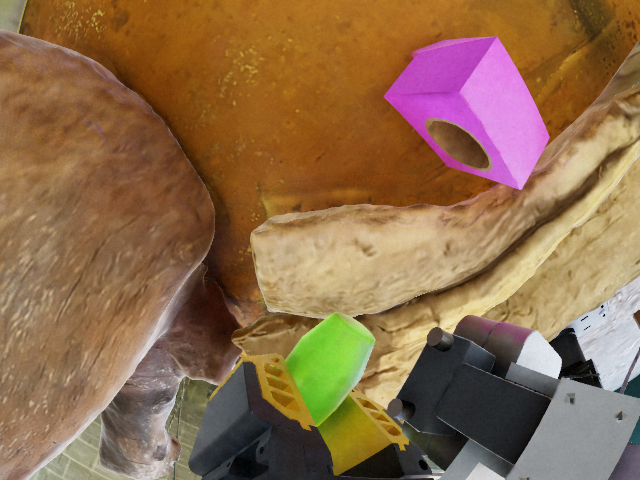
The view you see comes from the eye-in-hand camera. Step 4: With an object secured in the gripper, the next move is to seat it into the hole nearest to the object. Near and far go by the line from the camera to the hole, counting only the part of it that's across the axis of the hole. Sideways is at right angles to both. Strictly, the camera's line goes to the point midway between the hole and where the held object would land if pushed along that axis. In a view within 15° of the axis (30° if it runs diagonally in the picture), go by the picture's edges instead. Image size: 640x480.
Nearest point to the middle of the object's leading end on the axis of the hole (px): (342, 300)
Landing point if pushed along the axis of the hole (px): (486, 149)
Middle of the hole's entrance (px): (458, 145)
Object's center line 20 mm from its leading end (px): (332, 356)
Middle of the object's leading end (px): (356, 324)

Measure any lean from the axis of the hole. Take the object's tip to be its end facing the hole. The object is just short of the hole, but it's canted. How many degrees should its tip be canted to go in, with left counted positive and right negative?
-5°

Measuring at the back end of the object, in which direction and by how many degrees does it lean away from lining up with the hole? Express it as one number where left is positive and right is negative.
-5°

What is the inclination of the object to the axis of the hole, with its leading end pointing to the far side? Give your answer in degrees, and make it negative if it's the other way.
6

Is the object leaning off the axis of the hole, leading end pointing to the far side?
Yes
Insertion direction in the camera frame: [0.59, -0.79, -0.15]

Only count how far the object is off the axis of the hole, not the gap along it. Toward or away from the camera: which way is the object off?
Toward the camera

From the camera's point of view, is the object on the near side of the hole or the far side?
The near side.

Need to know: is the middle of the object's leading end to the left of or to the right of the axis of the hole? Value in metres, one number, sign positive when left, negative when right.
-0.0132

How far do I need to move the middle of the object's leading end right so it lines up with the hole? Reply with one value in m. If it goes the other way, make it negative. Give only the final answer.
-0.0132
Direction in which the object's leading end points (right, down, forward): [0.55, -0.84, -0.03]
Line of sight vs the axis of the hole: 67 deg
